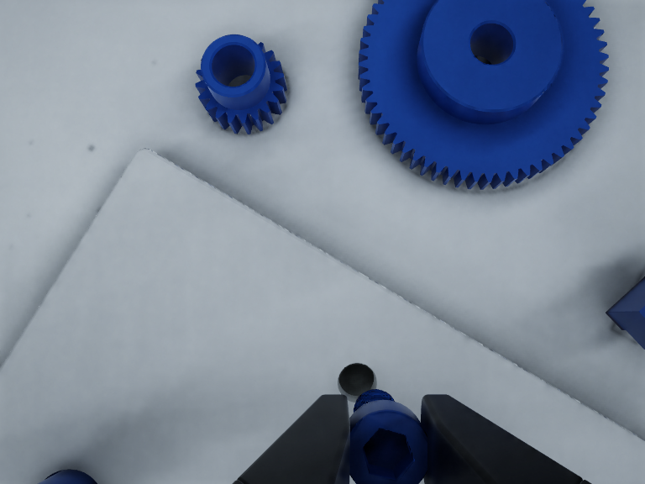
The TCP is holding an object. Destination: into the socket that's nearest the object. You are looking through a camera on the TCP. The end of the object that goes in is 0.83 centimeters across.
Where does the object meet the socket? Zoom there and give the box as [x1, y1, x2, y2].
[310, 340, 430, 460]
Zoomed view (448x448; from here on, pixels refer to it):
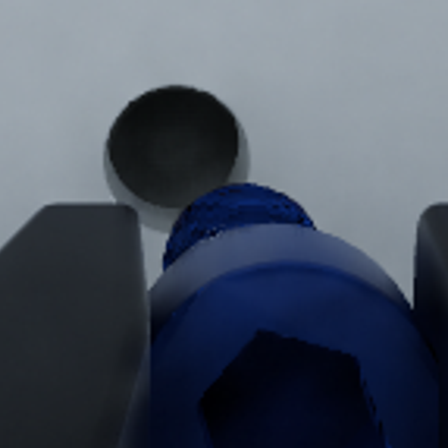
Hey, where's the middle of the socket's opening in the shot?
(176, 159)
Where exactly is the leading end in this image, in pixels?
(243, 262)
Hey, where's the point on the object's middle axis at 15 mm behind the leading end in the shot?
(265, 337)
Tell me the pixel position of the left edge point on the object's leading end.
(161, 262)
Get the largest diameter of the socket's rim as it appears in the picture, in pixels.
147
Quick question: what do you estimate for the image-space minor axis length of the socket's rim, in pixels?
142
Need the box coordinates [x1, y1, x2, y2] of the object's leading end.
[161, 180, 324, 345]
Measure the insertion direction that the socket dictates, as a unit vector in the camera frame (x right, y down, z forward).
[0.04, 0.12, 0.99]
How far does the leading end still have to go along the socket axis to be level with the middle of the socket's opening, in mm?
Hard to tell from nearly end-on: about 27 to 45 mm. A side view would help.
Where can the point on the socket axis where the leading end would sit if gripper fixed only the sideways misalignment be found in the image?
(185, 212)
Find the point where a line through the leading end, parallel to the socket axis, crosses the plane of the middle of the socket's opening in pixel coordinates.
(223, 199)
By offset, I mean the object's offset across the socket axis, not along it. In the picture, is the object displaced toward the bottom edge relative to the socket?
Yes
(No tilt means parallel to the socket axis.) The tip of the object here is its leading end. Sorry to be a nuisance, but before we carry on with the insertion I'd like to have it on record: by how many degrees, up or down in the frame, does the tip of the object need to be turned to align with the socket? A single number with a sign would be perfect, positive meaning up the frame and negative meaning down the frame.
-5°
